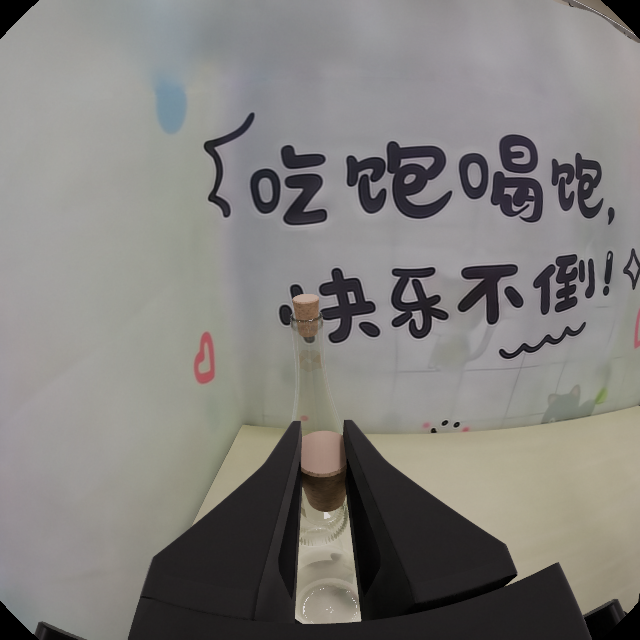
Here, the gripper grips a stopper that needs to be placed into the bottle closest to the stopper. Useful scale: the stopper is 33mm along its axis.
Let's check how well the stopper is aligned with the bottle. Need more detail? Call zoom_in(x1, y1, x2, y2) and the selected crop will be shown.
zoom_in(250, 430, 380, 560)
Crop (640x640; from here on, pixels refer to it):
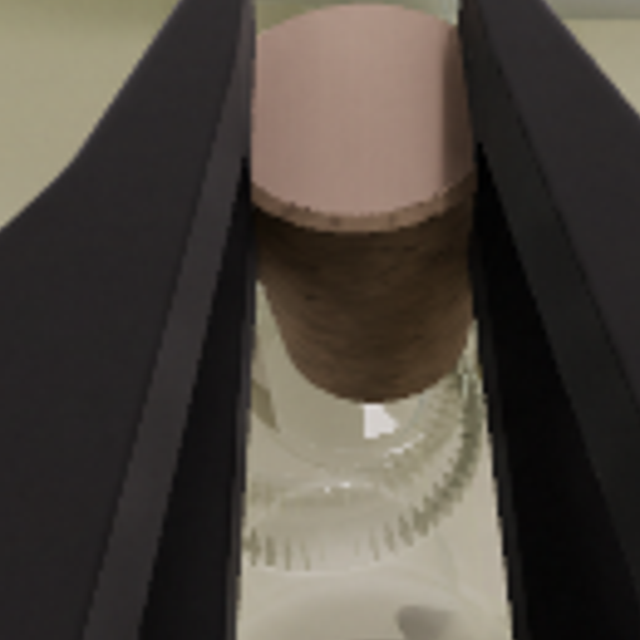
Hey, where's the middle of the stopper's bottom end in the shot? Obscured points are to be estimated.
x=376, y=330
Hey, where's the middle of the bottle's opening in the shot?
x=307, y=369
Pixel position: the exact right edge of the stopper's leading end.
x=470, y=318
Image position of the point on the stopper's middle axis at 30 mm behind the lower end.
x=361, y=131
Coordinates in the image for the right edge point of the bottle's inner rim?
x=430, y=356
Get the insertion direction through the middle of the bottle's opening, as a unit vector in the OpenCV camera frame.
[0.05, 0.91, 0.40]
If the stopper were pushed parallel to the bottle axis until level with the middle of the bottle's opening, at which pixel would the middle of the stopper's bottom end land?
x=377, y=344
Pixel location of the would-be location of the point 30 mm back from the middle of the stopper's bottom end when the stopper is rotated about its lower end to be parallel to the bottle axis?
x=360, y=128
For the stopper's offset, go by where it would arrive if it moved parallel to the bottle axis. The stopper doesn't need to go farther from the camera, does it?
No, it doesn't.
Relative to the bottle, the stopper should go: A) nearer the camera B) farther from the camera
A
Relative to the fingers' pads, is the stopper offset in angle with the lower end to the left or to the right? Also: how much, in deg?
Right, 3 deg
